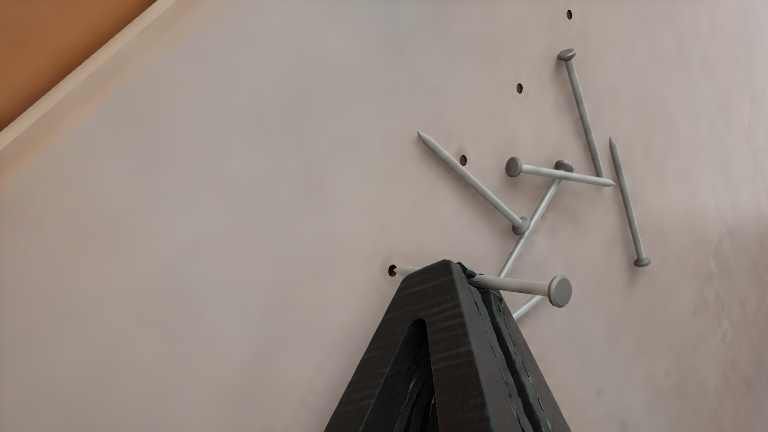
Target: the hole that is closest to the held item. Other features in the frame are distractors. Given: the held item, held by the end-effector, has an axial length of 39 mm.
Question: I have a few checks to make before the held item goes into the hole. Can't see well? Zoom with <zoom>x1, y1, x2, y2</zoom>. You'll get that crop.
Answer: <zoom>240, 142, 530, 432</zoom>
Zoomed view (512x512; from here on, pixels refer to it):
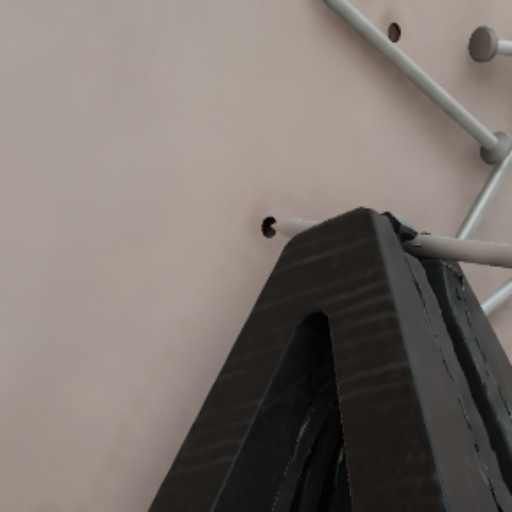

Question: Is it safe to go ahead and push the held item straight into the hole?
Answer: Not yet. Swing the held item's rear end 5 degrees away from the camera, pivoting on its leading end. Move the held item 6 mm away from the camera. Then slide it straight in.

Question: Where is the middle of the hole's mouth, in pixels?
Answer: x=269, y=227

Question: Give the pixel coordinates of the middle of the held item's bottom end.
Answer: x=272, y=226

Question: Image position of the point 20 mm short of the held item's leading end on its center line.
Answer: x=409, y=243

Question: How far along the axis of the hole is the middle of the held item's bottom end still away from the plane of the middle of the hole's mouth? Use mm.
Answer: 7 mm

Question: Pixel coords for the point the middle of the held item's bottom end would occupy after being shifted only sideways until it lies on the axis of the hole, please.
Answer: x=314, y=232

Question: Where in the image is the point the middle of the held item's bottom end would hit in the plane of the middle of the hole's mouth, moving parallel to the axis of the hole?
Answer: x=227, y=220
